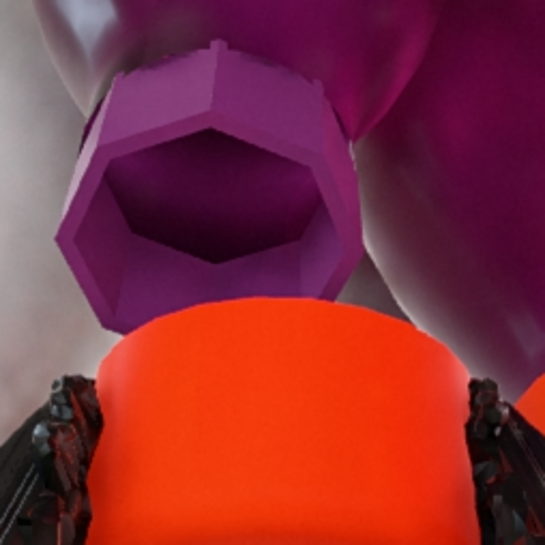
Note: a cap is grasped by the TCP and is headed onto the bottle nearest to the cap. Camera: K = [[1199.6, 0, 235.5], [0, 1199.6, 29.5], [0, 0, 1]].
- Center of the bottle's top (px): [208, 244]
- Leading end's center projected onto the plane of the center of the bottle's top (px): [282, 351]
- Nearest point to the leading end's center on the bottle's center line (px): [203, 293]
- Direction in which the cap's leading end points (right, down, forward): [0.04, -0.70, 0.71]
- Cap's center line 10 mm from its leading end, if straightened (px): [282, 503]
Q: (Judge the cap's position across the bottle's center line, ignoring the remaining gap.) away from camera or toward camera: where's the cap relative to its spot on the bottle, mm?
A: away from camera, 10.5 mm
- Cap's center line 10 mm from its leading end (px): [280, 528]
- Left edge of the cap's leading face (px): [93, 394]
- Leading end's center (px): [282, 403]
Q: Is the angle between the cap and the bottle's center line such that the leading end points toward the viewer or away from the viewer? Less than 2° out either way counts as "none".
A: Toward
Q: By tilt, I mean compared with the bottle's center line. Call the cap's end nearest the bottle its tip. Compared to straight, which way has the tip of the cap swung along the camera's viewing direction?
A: Toward the camera
